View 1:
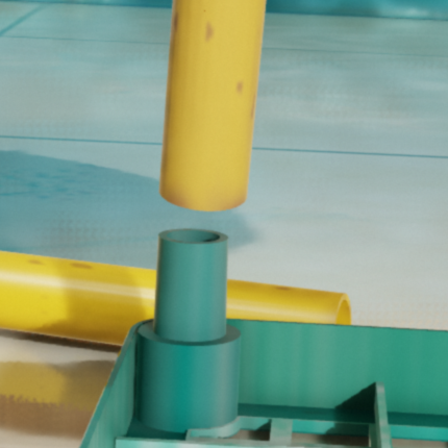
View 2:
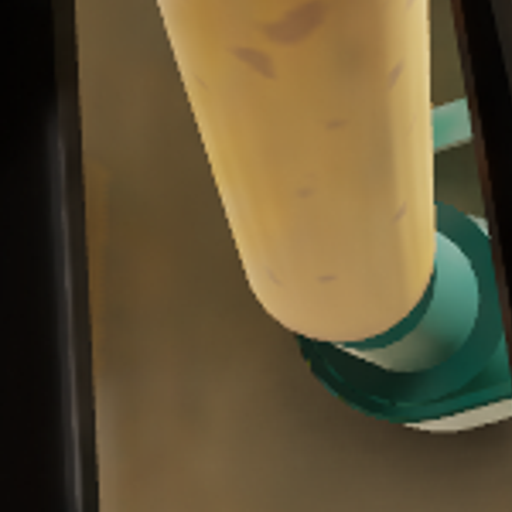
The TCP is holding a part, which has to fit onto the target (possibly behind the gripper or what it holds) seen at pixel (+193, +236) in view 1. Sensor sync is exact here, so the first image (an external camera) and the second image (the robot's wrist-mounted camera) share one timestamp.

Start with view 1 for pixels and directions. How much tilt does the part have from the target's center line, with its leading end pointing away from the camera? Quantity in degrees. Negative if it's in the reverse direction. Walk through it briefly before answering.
If it were straight, the part would be seen about 79° from end-on
It's seen about 66° from end-on
Its tail end leans 79 - 66 = 13° towards the camera, so its leading end points away from the camera
Answer: 13
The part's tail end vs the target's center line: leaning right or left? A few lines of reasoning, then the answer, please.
Leading end at [202, 192]
30 mm back along its center line: [213, 64]
If it were straight, that would be at [208, 57]
The difference has a component of 5.6 px right
At about 4.65 px/mm, that's 5.6 / 4.65 = 1.2 mm
Its tail end leans asin(1.2 / 30) = 2° that way, so its leading end points left
Answer: right
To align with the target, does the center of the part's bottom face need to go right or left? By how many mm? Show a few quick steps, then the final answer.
Leading end at [202, 192], target at [193, 236]
Gap along the axis ≈ 9.9 mm
Pushed straight on, it lands at [201, 236]
Its miss has a component of 8.1 px right
Scale that way ≈ 4.51 px/mm
Offset = 8.1 / 4.51 = 1.8 mm
Answer: 1.8 mm left
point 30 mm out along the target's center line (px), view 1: [198, 102]
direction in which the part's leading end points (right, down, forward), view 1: [-0.09, 0.90, 0.43]
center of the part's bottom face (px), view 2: [338, 246]
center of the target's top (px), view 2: [362, 275]
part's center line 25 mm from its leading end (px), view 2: [327, 182]
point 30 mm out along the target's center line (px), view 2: [291, 239]
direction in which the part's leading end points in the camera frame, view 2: [0.14, 0.37, 0.92]
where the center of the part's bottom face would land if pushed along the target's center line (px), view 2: [360, 258]
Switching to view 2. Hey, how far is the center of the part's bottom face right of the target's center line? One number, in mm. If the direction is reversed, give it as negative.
-0.2
